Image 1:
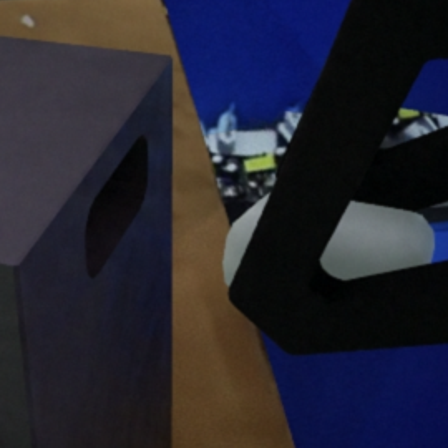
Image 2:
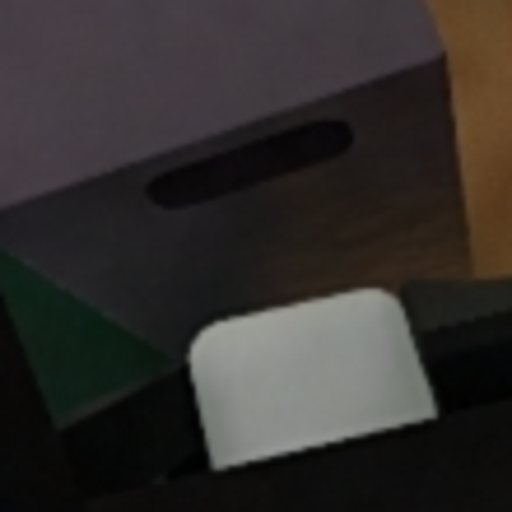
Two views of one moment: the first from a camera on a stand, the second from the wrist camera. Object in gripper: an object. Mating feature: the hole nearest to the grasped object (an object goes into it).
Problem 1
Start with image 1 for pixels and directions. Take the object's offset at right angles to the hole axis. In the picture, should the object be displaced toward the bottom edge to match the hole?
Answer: No
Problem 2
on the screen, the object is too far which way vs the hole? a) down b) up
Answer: a
